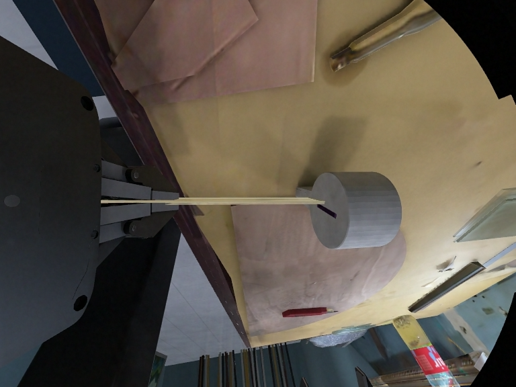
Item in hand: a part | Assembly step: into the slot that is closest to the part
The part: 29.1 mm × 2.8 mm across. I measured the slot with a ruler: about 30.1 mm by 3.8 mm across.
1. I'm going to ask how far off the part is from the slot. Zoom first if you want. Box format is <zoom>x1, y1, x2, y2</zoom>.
<zoom>190, 130, 390, 330</zoom>
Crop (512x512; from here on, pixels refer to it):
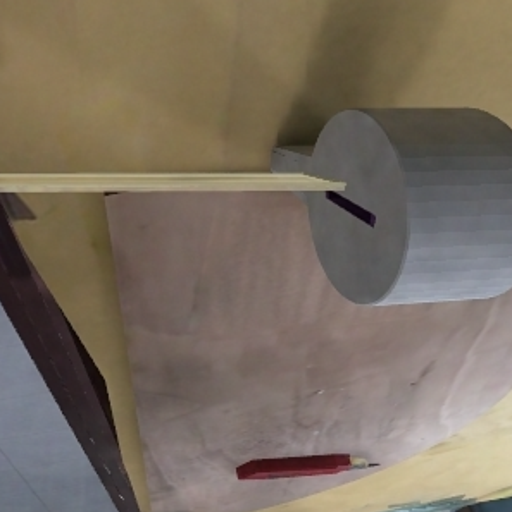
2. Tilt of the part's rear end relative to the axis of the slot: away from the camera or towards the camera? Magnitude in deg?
1° towards
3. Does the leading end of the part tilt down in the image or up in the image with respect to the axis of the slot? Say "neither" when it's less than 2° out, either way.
neither
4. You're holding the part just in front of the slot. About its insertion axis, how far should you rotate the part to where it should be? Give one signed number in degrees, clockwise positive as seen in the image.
+7°
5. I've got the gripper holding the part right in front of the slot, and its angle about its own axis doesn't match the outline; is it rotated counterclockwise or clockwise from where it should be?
It's rotated 7° counterclockwise from where it should be.
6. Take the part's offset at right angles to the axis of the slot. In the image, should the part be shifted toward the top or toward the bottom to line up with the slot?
Toward the bottom
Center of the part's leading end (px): (326, 180)
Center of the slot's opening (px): (347, 205)
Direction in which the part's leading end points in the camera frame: [0.99, 0.00, 0.17]
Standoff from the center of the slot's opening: 7.2 mm
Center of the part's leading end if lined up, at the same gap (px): (328, 206)
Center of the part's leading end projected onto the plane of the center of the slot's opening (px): (345, 180)
